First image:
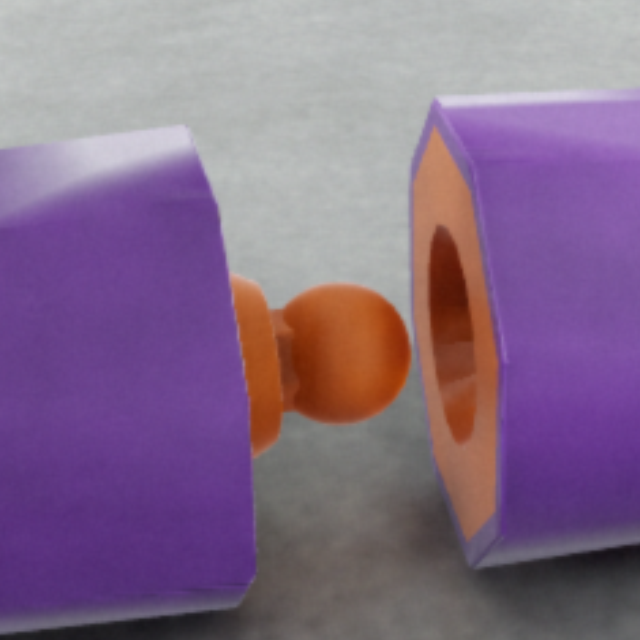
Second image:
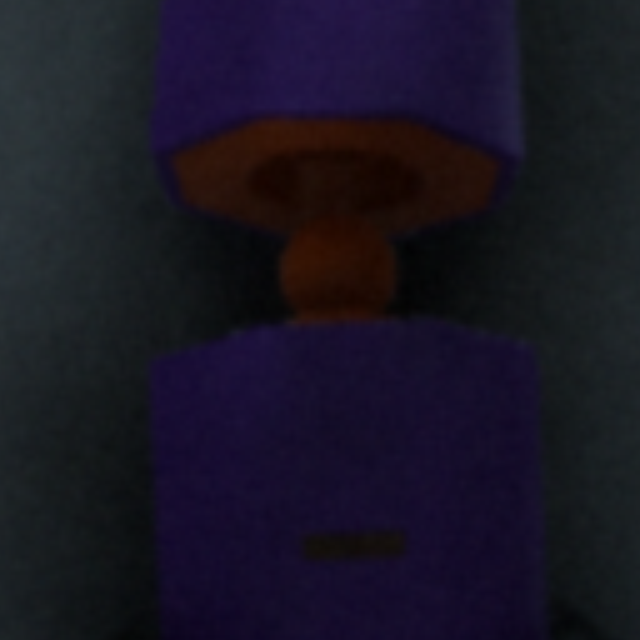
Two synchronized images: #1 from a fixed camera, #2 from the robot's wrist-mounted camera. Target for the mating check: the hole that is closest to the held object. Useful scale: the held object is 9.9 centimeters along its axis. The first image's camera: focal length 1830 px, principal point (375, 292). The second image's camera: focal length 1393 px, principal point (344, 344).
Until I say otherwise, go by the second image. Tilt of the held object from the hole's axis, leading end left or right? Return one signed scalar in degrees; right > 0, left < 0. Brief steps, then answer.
Leading end at (335, 217)
30 mm back along its center line: (349, 533)
If it were straight, that would be at (330, 533)
The difference has a component of 19.1 px right
At about 11.12 px/mm, that's 19.1 / 11.12 = 1.7 mm
Its tail end leans asin(1.7 / 30) = 3° that way, so its leading end points left
Final answer: -3
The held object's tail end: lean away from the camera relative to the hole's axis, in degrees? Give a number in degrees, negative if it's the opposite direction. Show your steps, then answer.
If it were straight, the held object would be seen about 71° from end-on
It's seen about 70° from end-on
Its tail end leans 71 - 70 = 1° toward the camera, so its leading end points away from the camera
Final answer: -1
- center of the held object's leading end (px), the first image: (408, 344)
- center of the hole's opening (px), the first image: (452, 335)
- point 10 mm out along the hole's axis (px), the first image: (323, 349)
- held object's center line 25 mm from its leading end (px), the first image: (80, 385)
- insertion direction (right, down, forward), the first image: [0.98, -0.11, 0.14]
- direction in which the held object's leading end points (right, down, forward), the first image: [0.97, -0.11, 0.20]
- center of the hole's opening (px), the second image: (336, 182)
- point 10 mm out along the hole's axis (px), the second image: (334, 282)
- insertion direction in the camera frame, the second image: [0.02, -0.97, 0.23]
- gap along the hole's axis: 3.4 mm
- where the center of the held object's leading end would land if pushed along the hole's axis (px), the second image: (336, 183)
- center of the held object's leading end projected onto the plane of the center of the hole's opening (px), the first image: (452, 340)
